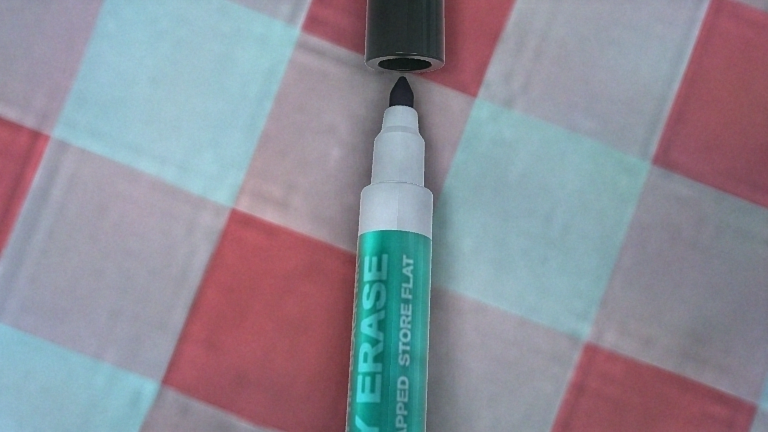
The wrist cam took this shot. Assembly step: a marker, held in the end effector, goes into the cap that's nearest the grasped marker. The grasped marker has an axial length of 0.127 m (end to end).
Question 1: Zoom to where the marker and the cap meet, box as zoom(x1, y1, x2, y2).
zoom(330, 30, 510, 210)
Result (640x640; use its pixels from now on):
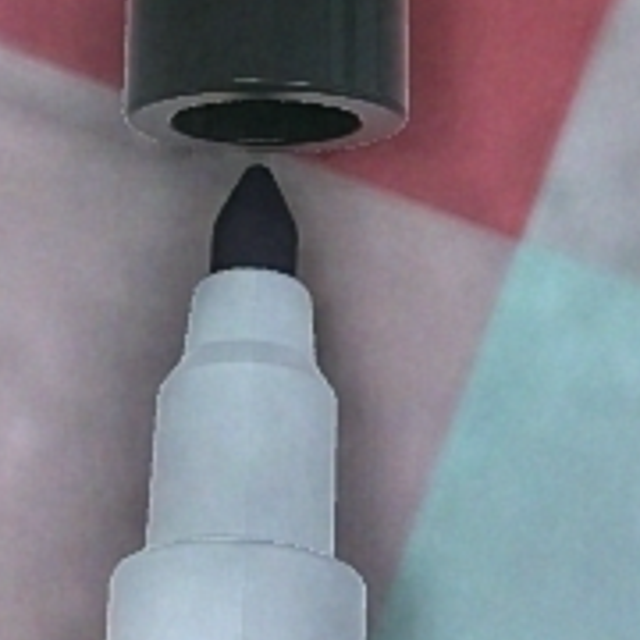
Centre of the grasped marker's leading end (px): (258, 168)
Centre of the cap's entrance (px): (265, 123)
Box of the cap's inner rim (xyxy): [170, 100, 360, 144]
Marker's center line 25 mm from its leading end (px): (239, 559)
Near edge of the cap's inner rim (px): (266, 100)
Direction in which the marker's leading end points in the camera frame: [0.05, -0.95, 0.30]
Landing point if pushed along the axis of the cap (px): (258, 150)
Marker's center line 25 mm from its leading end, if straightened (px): (251, 582)
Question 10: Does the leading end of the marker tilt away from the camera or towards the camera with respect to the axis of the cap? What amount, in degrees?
Away, 16°
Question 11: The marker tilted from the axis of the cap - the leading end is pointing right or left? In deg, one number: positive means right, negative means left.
+2
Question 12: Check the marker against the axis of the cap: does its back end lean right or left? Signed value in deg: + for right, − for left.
-2
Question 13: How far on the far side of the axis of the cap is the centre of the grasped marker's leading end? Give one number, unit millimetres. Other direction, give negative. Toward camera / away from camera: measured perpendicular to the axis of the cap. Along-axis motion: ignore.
+7.1
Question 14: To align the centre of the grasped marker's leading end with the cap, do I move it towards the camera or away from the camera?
Towards
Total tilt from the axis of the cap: 16°
